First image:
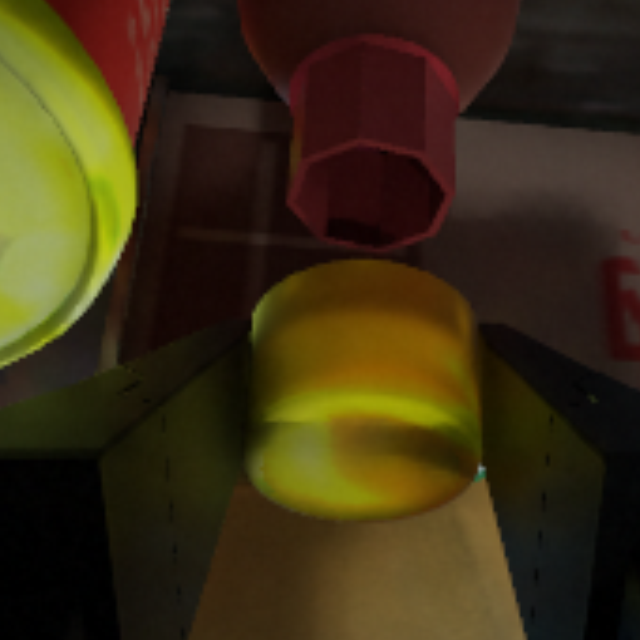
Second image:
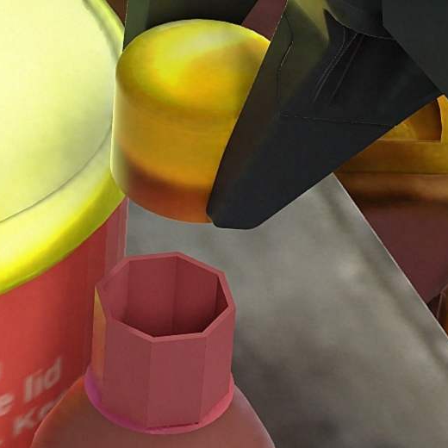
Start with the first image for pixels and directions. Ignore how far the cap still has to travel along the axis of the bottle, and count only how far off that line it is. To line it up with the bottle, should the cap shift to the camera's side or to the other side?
the other side

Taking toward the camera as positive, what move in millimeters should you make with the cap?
-5 mm

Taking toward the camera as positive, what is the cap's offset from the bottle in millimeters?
5 mm
